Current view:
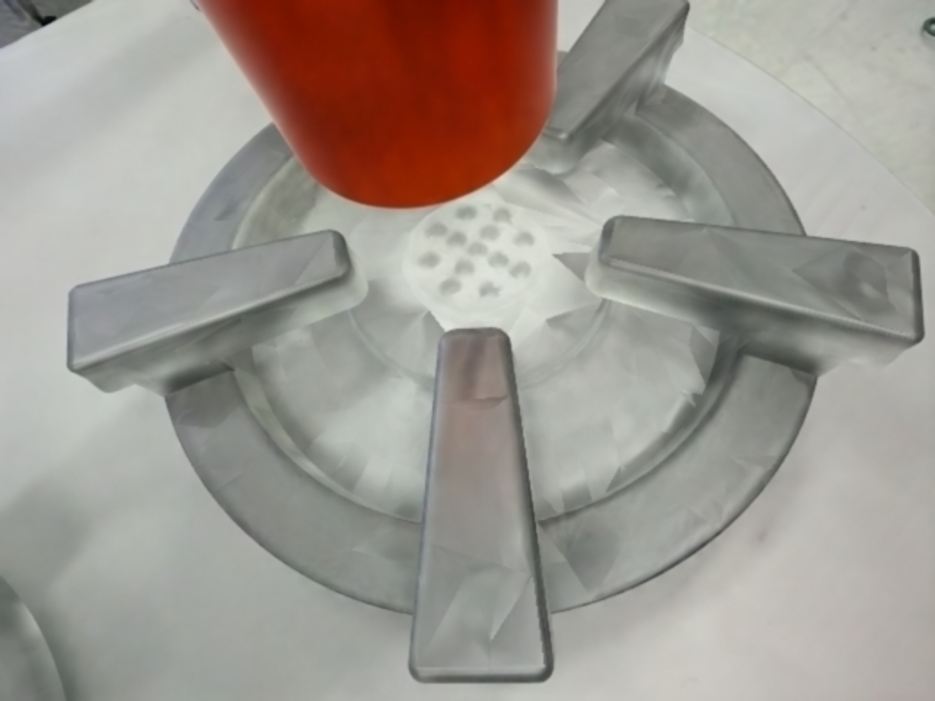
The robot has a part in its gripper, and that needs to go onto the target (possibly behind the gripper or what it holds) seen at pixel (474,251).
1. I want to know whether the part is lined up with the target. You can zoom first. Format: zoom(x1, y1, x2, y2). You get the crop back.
zoom(200, 0, 690, 490)
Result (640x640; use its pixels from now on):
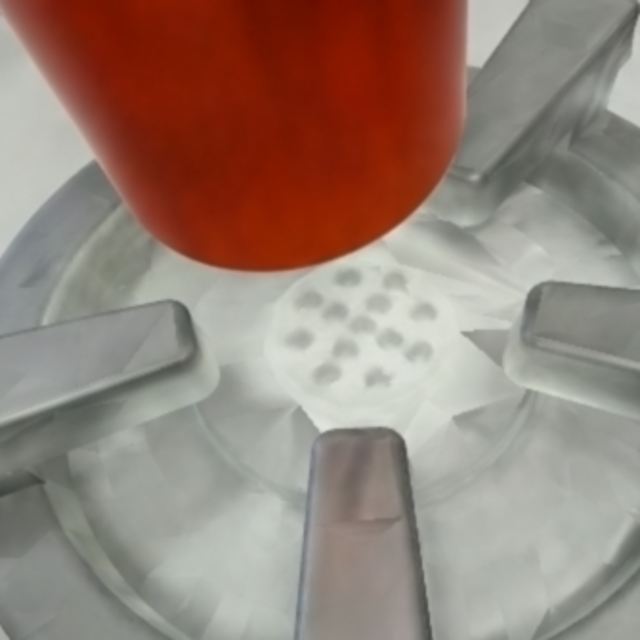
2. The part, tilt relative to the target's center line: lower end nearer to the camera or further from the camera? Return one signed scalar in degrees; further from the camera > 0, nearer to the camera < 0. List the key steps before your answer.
Lower end at (287, 130)
10 mm back along its center line: (261, 37)
If it were straight, that would be at (269, 29)
The difference has a component of 5.6 px nearer to the camera
At about 7.16 px/mm, that's 5.6 / 7.16 = 0.8 mm
Its back end leans asin(0.8 / 10) = 5° that way, so its lower end points further from the camera
So: +5
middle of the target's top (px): (359, 327)
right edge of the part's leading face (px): (462, 93)
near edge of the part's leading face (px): (305, 275)
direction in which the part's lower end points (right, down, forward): [0.14, 0.32, 0.94]
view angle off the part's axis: 48 degrees
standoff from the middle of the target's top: 35.7 mm
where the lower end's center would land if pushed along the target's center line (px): (324, 334)
